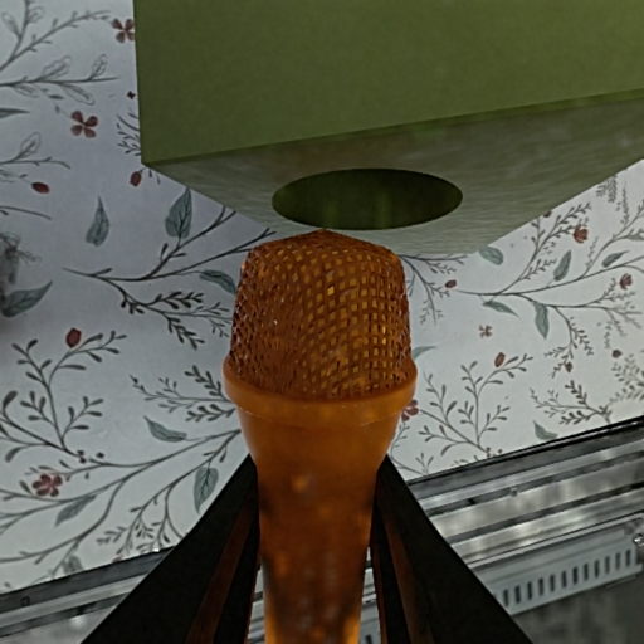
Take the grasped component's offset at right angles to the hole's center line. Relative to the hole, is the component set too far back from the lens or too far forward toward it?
Too far forward toward the lens, 11.8 mm.
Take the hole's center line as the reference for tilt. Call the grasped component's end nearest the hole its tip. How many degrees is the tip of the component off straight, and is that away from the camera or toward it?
6°, toward the camera
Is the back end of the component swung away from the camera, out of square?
Yes
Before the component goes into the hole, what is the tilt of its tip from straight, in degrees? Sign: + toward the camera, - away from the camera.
+6°
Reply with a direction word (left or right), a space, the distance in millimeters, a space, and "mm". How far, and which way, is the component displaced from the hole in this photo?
left 9.6 mm
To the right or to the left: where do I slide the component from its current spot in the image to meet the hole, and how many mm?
To the right, 9.6 mm
